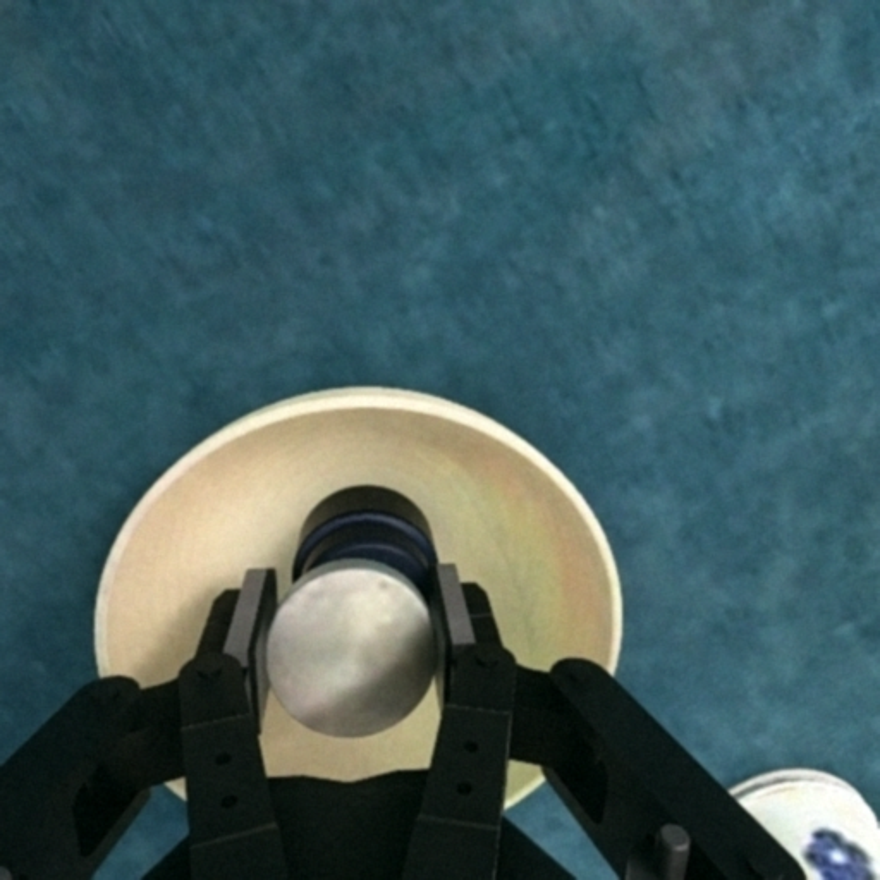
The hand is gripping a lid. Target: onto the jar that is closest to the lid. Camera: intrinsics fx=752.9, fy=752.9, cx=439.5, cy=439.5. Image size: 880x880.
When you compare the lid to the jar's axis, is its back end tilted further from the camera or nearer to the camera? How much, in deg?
15.6 degrees nearer
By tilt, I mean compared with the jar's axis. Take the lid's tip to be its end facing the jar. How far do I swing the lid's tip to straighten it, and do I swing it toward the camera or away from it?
15.6°, toward the camera
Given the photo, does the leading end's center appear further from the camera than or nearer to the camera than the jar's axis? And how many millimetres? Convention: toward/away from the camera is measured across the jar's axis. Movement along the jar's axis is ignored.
5.5 mm further
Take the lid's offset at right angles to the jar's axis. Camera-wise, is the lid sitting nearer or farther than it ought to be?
farther
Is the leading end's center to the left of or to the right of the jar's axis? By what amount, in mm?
3.4 mm left
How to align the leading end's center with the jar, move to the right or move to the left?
right
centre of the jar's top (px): [366, 602]
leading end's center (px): [352, 637]
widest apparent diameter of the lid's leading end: 164 px
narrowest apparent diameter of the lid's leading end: 158 px
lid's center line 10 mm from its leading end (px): [352, 651]
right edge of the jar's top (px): [433, 601]
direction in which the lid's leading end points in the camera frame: [-0.10, -0.05, 0.99]
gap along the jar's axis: 7.5 mm
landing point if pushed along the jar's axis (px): [353, 621]
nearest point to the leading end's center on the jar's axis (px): [366, 618]
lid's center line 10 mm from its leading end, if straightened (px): [352, 661]
